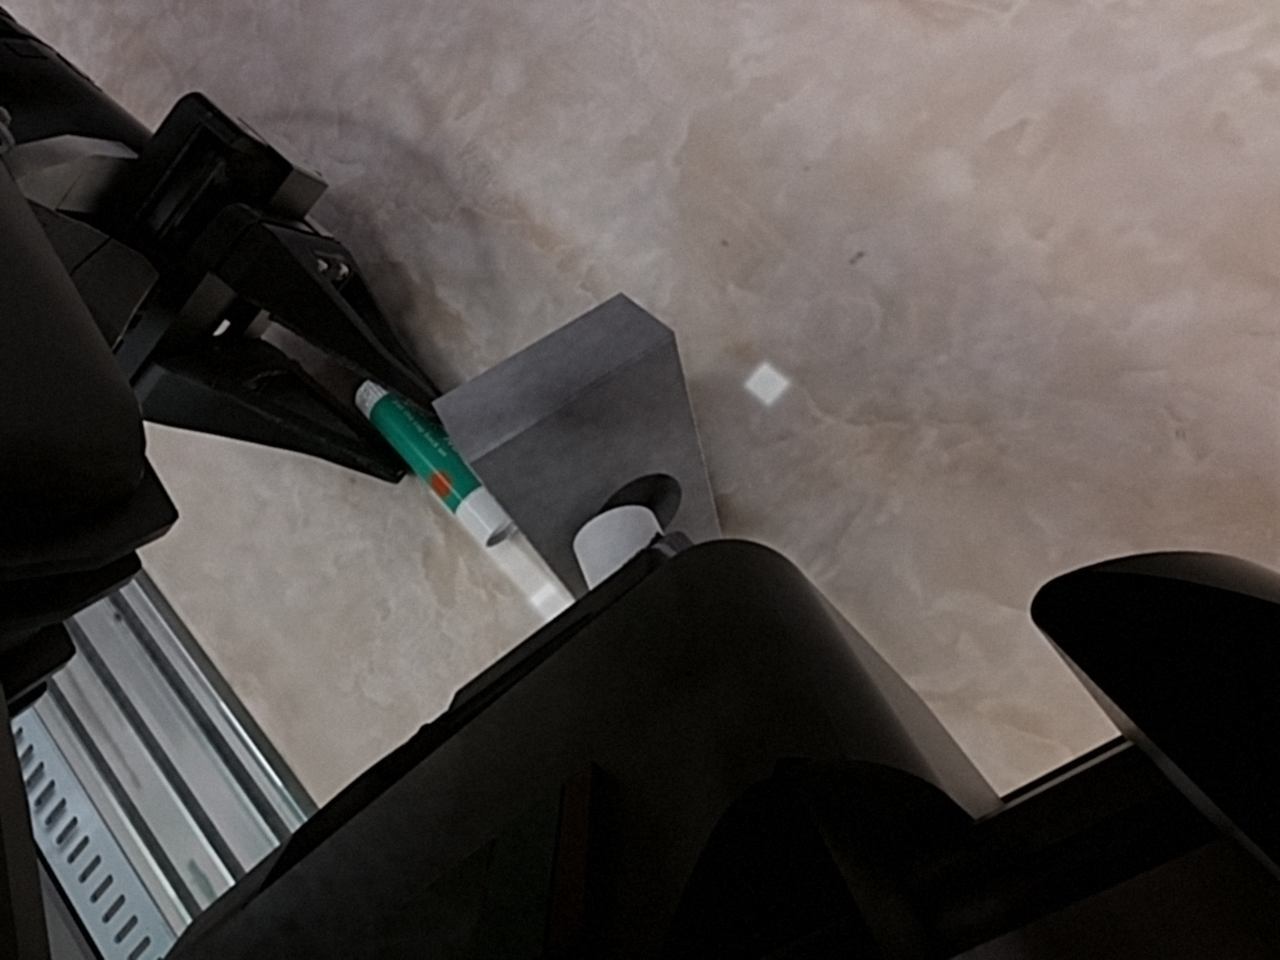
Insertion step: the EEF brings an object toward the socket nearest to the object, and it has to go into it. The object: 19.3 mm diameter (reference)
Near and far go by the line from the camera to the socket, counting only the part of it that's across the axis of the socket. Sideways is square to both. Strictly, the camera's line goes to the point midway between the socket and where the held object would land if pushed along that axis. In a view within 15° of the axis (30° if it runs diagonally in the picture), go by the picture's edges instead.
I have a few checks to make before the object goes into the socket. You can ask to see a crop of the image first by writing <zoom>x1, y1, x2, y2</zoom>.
<zoom>440, 380, 710, 650</zoom>
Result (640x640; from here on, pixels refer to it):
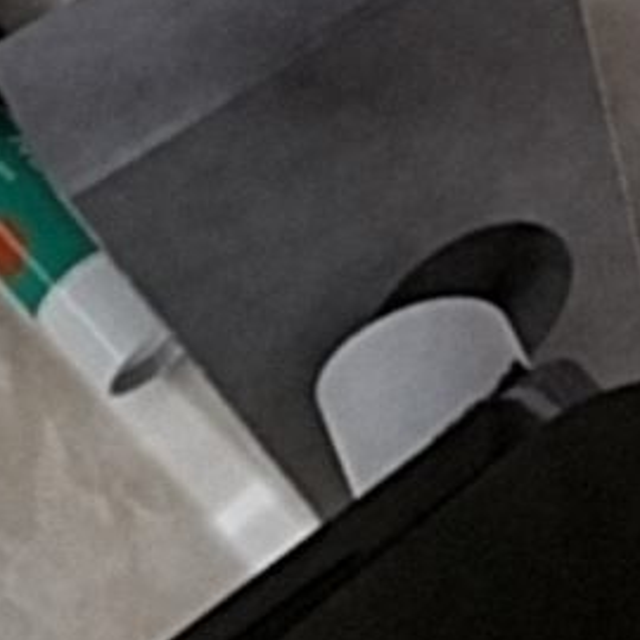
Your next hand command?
Tilt the object's rear end 11° right and 4° towards the camera, pivoting on its leading end. Move the object 0.69 cm right and 0.65 cm away from the camera. Then push it straight in.
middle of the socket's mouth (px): (470, 321)
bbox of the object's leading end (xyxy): [317, 298, 508, 426]
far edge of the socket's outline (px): (509, 375)
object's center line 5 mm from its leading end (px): (434, 407)
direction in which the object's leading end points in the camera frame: [-0.38, -0.73, 0.57]
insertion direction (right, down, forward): [-0.52, -0.59, 0.62]
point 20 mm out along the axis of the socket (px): (582, 459)
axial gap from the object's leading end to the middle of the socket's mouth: 0.46 cm
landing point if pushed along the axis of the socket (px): (391, 334)
